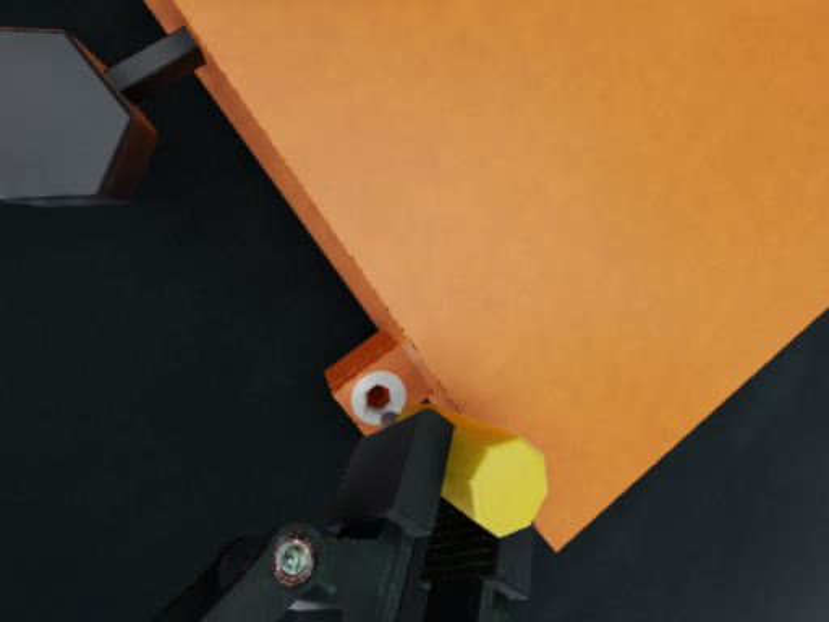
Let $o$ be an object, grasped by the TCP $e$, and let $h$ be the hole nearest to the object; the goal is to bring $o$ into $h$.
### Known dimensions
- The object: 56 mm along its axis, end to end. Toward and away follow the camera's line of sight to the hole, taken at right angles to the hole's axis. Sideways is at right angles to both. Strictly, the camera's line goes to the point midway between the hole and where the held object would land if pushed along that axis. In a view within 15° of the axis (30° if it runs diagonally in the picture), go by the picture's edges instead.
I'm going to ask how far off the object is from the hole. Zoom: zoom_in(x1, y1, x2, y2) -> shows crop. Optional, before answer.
zoom_in(310, 340, 480, 510)
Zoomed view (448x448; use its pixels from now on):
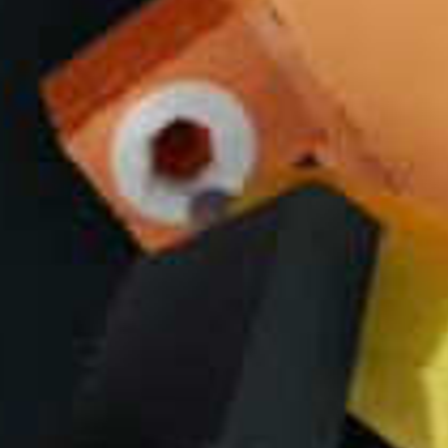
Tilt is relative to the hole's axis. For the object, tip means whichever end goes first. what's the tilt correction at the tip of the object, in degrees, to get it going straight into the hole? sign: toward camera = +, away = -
+6°
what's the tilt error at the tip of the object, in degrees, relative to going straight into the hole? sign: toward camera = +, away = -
-6°
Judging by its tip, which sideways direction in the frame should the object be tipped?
Right
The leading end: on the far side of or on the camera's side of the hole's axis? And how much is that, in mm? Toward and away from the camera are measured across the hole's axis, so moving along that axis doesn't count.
far side, 4.7 mm
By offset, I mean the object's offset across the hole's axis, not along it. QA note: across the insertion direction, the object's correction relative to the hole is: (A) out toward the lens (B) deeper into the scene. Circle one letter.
A
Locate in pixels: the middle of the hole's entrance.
[183, 153]
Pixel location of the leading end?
[198, 204]
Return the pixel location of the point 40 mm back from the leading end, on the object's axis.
[395, 310]
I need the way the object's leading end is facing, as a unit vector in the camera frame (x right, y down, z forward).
[-0.40, 0.04, 0.91]
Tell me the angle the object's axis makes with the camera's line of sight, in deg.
23 deg
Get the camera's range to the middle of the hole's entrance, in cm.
11.8 cm
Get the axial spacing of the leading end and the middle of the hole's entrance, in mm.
2.0 mm
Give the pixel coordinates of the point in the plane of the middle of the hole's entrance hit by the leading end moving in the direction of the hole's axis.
[193, 196]
